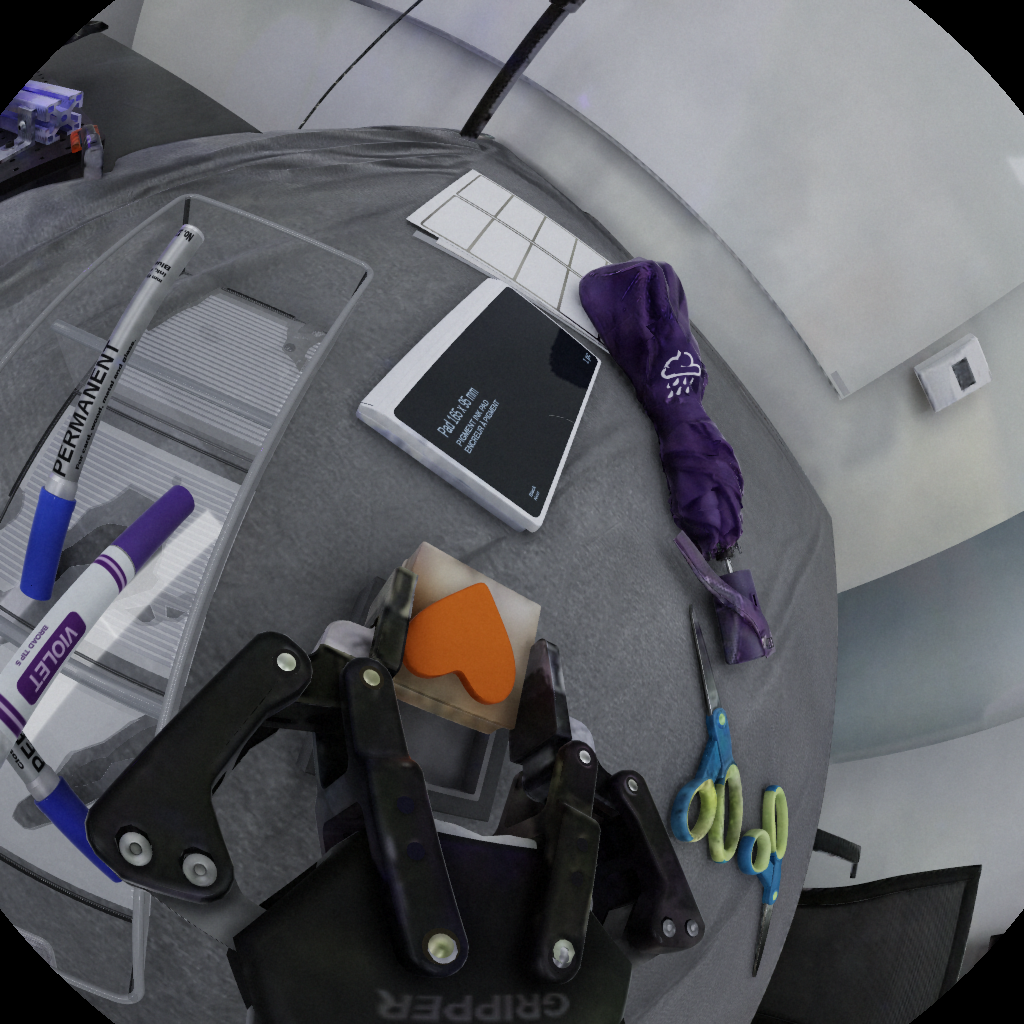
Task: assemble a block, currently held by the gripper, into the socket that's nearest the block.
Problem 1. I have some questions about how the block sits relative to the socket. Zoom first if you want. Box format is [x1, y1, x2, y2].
[140, 410, 560, 830]
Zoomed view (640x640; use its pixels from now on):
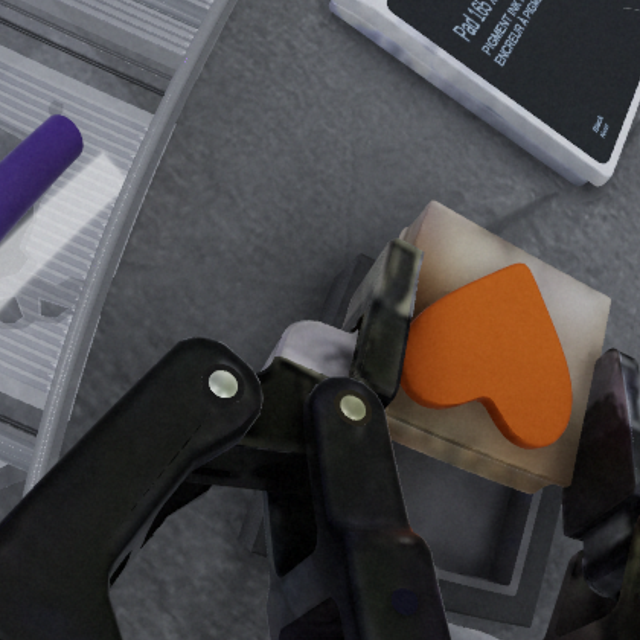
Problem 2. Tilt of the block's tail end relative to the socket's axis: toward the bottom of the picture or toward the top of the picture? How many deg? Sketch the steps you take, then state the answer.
Leading end at (462, 363)
20 mm back along its center line: (505, 341)
If it were straight, that would be at (502, 351)
The difference has a component of 9.9 px toward the top of the picture
At about 4.77 px/mm, that's 9.9 / 4.77 = 2.1 mm
Its tail end leans asin(2.1 / 20) = 6° that way, so its leading end points toward the bottom of the picture
=> up, 6°
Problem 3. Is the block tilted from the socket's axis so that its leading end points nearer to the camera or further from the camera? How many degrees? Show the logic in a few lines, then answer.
Leading end at (462, 363)
20 mm back along its center line: (505, 341)
If it were straight, that would be at (502, 351)
The difference has a component of 4.8 px further from the camera
At about 4.27 px/mm, that's 4.8 / 4.27 = 1.1 mm
Its tail end leans asin(1.1 / 20) = 3° that way, so its leading end points nearer to the camera
=> nearer, 3°
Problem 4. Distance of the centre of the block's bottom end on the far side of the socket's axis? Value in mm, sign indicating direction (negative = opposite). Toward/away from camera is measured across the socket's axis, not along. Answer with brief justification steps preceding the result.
Leading end at (462, 363), socket at (447, 475)
Gap along the axis ≈ 26.1 mm
Pushed straight in, it lands at (422, 375)
Its miss has a component of 11.3 px nearer to the camera
Scale that way ≈ 3.52 px/mm
Offset = 11.3 / 3.52 = 3.2 mm
=> -3.2
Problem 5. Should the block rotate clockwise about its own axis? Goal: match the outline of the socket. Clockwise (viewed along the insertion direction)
no
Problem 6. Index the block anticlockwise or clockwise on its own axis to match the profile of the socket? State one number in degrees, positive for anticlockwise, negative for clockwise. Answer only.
3
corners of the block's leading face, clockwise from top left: (401, 230), (569, 320), (529, 495), (328, 412)
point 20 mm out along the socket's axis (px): (480, 477)
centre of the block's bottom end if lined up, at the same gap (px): (491, 477)
